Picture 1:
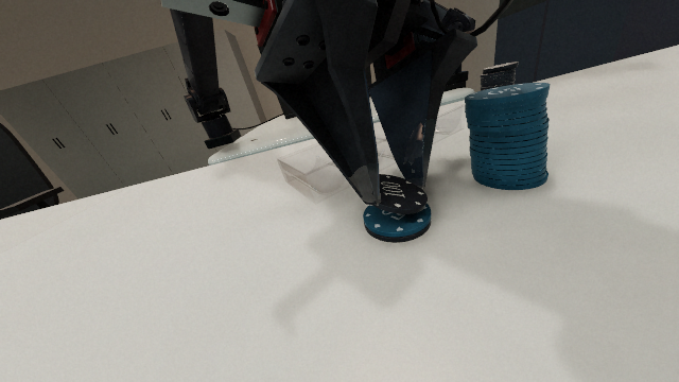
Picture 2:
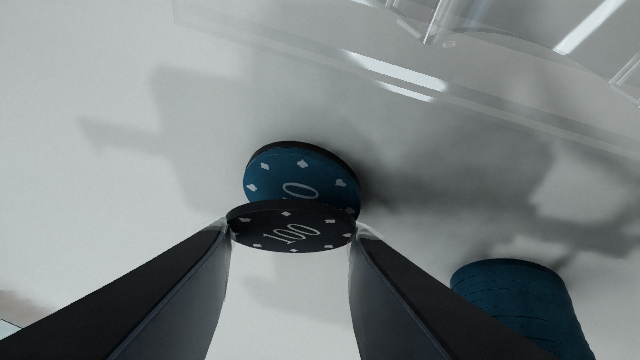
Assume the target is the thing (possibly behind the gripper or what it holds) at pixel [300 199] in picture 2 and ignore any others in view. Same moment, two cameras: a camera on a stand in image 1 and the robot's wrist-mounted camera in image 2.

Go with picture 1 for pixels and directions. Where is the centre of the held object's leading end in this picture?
[391, 193]
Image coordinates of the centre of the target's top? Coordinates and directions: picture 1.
[395, 211]
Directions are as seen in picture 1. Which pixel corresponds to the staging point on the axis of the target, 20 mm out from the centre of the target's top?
[391, 181]
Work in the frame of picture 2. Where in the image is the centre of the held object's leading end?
[290, 225]
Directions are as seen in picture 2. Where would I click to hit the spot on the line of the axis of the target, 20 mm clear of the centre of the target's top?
[281, 251]
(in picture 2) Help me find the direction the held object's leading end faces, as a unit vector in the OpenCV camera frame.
[0.02, -0.89, 0.45]
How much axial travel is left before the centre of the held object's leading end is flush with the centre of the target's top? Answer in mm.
11 mm
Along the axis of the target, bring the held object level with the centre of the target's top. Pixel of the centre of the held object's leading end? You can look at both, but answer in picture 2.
[301, 196]
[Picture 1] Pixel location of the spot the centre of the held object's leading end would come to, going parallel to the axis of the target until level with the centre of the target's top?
[393, 210]
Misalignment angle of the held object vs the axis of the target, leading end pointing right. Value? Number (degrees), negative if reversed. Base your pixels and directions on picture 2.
-15.8
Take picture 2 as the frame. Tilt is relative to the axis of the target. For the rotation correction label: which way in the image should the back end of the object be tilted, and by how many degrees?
Left, 15.8°
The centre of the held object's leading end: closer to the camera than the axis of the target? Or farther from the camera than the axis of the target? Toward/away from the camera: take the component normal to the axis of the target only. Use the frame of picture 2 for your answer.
Closer
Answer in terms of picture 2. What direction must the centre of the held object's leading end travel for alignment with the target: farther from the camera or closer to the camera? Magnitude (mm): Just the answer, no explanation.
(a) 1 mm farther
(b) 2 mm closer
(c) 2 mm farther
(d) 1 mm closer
c
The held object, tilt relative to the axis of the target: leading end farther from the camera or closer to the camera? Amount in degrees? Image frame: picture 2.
Closer, 13.1 deg
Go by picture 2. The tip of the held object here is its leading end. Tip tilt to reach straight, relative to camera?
13.1° away from the camera.
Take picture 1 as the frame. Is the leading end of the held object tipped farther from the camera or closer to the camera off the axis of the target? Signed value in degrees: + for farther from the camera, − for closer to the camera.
+0.3
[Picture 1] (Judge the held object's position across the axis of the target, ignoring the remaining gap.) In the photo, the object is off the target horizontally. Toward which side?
The left side
